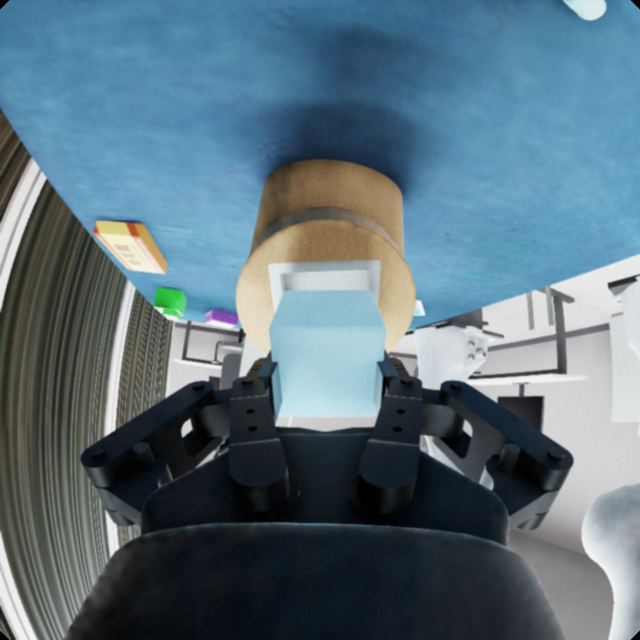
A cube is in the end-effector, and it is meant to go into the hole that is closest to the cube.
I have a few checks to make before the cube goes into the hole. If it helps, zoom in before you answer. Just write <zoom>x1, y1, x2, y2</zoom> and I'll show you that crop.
<zoom>230, 250, 470, 490</zoom>
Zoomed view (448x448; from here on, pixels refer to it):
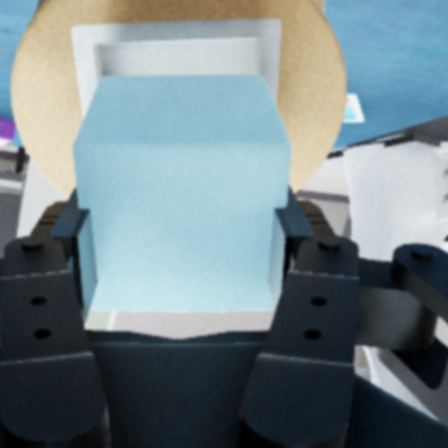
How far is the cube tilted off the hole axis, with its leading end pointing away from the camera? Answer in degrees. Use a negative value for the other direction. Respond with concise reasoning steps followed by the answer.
Leading end at [182, 148]
30 mm back along its center line: [182, 196]
If it were straight, that would be at [184, 211]
The difference has a component of 14.5 px toward the camera
At about 2.72 px/mm, that's 14.5 / 2.72 = 5.3 mm
Its back end leans asin(5.3 / 30) = 10° that way, so its leading end points away from the camera
=> 10
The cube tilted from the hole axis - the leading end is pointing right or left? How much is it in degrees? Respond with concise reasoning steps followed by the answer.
Leading end at [182, 148]
30 mm back along its center line: [182, 196]
If it were straight, that would be at [184, 211]
The difference has a component of 1.4 px left
At about 3.64 px/mm, that's 1.4 / 3.64 = 0.4 mm
Its back end leans asin(0.4 / 30) = 1° that way, so its leading end points right
=> 1° right
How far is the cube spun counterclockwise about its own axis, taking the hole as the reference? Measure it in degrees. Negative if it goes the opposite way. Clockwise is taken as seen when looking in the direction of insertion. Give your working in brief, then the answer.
Across its leading end, its midline runs from [105, 148] to [260, 148]
Matched to the hole, that would run from [105, 150] to [260, 146]
So it's rolled about 1° clockwise
=> -1
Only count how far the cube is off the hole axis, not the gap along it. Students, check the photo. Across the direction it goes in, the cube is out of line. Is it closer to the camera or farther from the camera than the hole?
Farther
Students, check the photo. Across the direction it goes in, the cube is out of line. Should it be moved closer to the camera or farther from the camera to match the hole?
Closer
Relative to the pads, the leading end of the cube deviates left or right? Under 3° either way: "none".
none
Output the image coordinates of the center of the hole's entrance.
[179, 111]
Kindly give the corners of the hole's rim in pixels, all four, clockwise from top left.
[92, 43], [260, 37], [254, 170], [109, 175]
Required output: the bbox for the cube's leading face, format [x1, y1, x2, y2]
[100, 73, 264, 214]
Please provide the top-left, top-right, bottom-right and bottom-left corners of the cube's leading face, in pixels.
[100, 74], [264, 73], [256, 214], [110, 214]
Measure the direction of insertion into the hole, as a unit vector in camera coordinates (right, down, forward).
[0.01, -0.56, 0.83]
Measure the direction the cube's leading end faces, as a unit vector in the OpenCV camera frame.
[0.02, -0.40, 0.91]
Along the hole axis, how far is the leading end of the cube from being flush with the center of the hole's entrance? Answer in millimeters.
8.1 mm
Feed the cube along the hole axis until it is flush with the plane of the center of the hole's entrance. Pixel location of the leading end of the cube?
[182, 134]
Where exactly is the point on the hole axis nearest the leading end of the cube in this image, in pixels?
[179, 125]
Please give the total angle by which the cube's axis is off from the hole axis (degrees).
10
